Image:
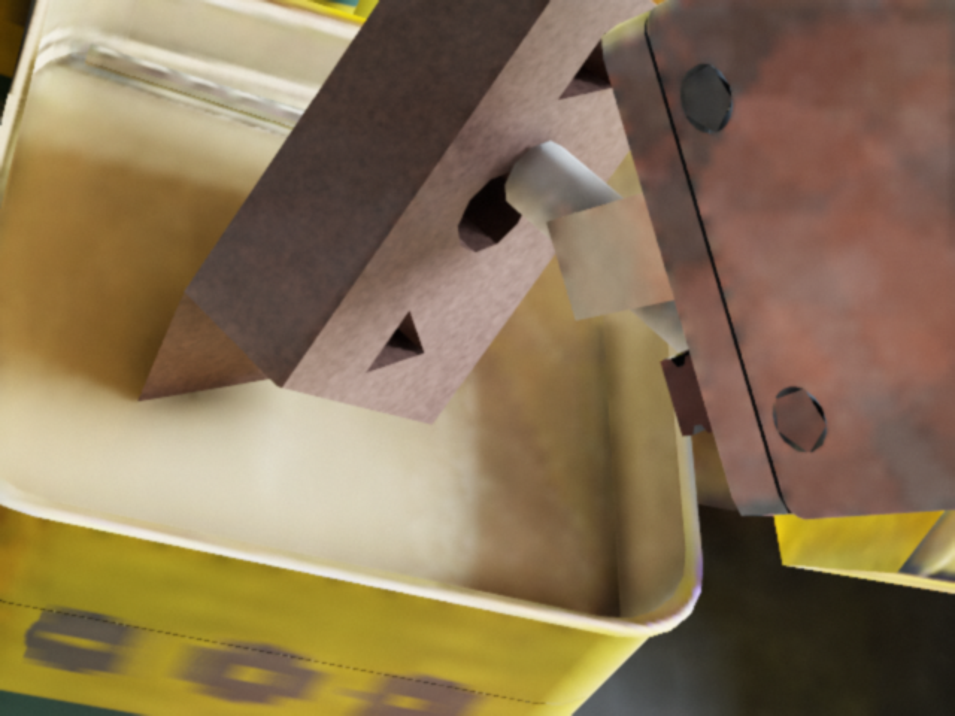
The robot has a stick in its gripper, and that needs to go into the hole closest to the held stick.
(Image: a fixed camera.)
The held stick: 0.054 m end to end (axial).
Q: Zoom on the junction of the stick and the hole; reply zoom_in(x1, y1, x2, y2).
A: zoom_in(360, 0, 670, 310)
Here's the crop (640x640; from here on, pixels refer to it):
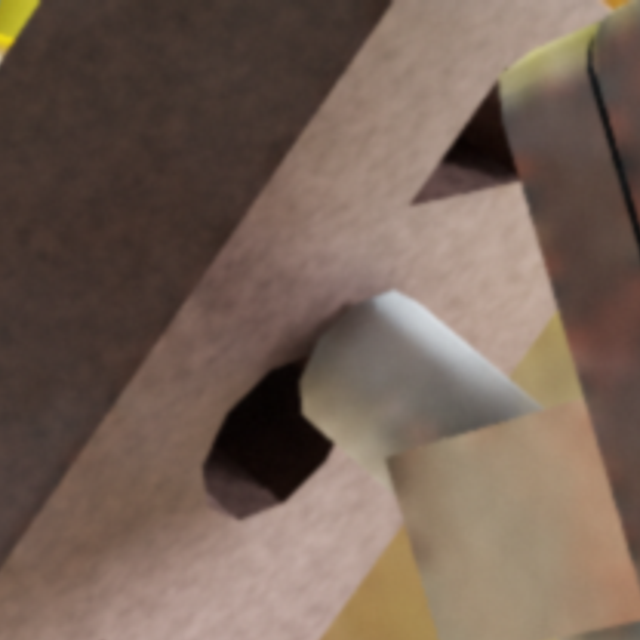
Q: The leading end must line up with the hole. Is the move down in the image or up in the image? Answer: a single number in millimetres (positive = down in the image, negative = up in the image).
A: 8.7
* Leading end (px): (361, 359)
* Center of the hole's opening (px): (277, 437)
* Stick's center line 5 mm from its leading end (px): (402, 395)
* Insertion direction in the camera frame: [-0.64, -0.58, 0.51]
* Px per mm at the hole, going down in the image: 13.1
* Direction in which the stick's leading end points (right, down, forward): [-0.62, -0.60, 0.51]
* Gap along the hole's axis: 0.7 mm
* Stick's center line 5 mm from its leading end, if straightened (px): (404, 394)
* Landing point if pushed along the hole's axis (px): (354, 354)
